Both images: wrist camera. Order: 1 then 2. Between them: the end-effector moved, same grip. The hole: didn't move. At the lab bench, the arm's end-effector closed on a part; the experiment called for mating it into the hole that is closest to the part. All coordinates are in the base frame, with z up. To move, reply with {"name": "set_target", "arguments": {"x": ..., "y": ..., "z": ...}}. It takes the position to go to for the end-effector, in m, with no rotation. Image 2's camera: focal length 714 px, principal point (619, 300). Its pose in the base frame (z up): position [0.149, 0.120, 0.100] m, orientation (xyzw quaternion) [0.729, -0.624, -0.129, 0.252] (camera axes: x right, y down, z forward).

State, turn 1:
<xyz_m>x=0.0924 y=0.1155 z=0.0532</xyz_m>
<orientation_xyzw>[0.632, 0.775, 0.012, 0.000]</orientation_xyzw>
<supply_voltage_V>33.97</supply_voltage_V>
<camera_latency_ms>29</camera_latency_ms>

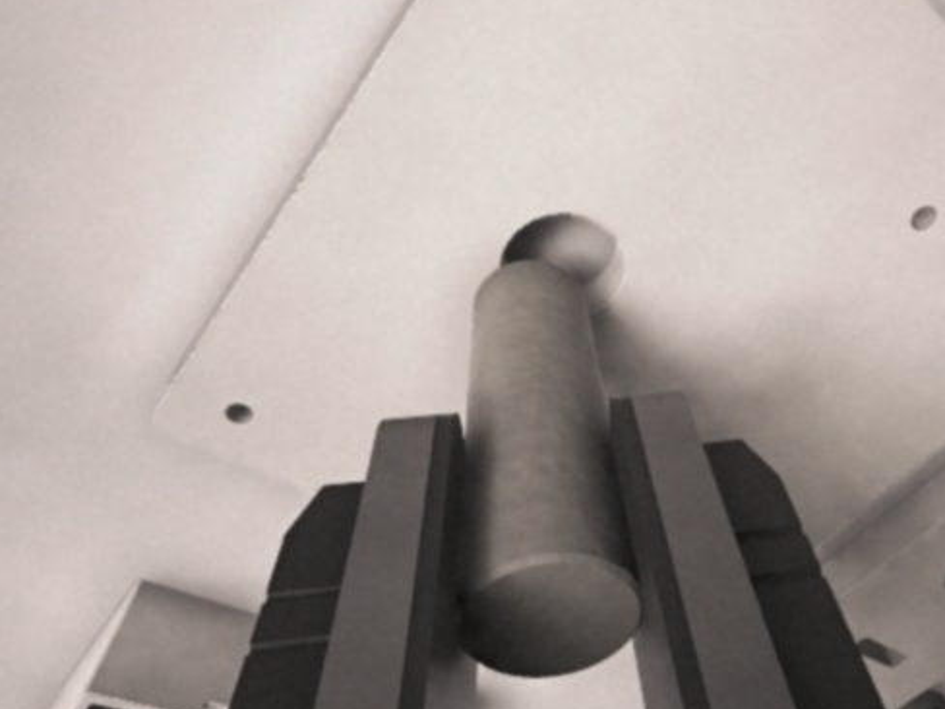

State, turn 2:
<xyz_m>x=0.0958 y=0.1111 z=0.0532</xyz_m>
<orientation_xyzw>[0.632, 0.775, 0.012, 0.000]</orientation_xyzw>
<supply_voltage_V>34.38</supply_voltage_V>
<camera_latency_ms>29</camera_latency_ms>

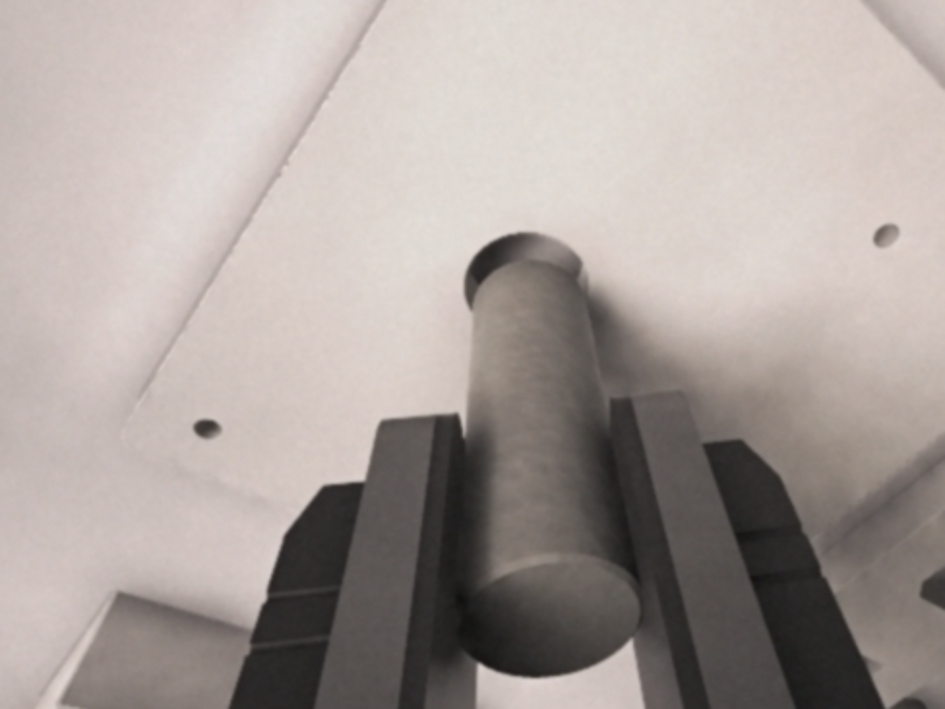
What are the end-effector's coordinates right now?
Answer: x=0.0958 y=0.1111 z=0.0532
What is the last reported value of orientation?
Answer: [0.632, 0.775, 0.012, 0.000]
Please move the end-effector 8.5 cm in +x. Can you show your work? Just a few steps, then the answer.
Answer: Now at x=0.0958 y=0.1111 z=0.0532
Move by x=0.0850 y=0.0000 z=0.0000
x: 0.0958 + 0.0850 = 0.1808
y: 0.1111 + 0.0000 = 0.1111
z: 0.0532 + 0.0000 = 0.0532
Answer: {"name": "set_target", "arguments": {"x": 0.1808, "y": 0.1111, "z": 0.0532}}
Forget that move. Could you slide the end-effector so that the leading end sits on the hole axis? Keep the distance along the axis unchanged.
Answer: {"name": "set_target", "arguments": {"x": 0.0986, "y": 0.1118, "z": 0.0532}}
